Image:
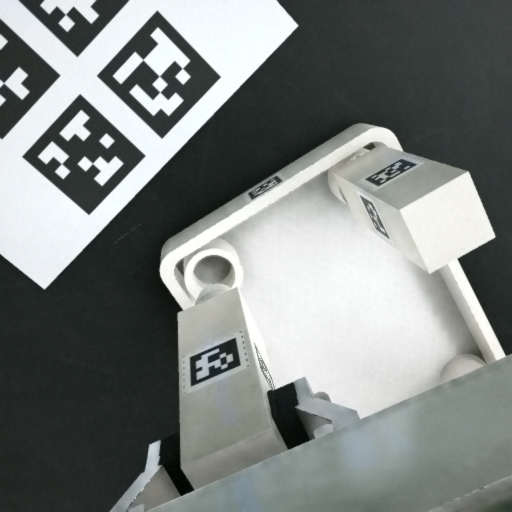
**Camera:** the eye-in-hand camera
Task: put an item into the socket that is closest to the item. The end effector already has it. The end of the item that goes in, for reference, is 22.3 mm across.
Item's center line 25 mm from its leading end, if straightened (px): (220, 319)

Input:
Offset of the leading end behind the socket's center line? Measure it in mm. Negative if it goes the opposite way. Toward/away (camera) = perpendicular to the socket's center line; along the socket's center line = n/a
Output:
2.6

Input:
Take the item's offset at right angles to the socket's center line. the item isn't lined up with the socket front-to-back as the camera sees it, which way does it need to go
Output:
forward, toward the camera
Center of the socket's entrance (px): (213, 276)
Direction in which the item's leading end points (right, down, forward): [-0.13, -0.38, 0.92]

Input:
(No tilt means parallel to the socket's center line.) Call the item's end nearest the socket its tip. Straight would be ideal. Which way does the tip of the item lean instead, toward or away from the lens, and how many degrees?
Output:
Toward the lens, 6°

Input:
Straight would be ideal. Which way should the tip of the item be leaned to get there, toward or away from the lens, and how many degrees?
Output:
Away from the lens, 6°
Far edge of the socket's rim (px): (217, 296)
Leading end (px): (216, 300)
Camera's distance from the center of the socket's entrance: 32.6 cm
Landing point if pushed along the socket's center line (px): (213, 280)
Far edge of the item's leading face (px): (220, 318)
